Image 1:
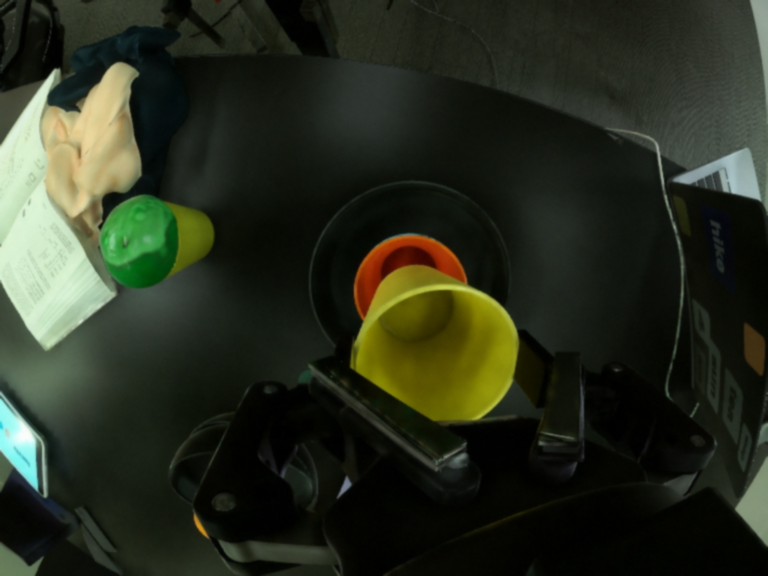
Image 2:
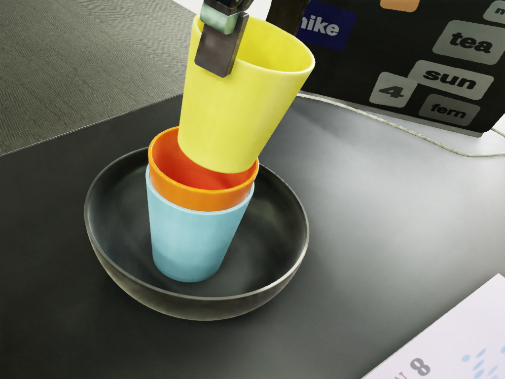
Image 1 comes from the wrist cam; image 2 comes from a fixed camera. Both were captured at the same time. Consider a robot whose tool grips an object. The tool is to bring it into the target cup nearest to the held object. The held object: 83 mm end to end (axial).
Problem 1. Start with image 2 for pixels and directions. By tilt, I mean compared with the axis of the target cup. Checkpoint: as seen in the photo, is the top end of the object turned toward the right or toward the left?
right
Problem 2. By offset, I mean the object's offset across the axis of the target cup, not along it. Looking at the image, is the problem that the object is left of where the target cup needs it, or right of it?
It's right of it.
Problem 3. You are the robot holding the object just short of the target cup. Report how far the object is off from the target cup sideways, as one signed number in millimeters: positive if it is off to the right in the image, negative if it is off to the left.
+7 mm
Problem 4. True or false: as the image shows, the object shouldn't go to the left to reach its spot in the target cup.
False
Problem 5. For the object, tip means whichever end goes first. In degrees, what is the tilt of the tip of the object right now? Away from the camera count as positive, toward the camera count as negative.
-2°
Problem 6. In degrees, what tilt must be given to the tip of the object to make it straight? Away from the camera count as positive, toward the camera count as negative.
+2°
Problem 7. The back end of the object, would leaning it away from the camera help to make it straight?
No
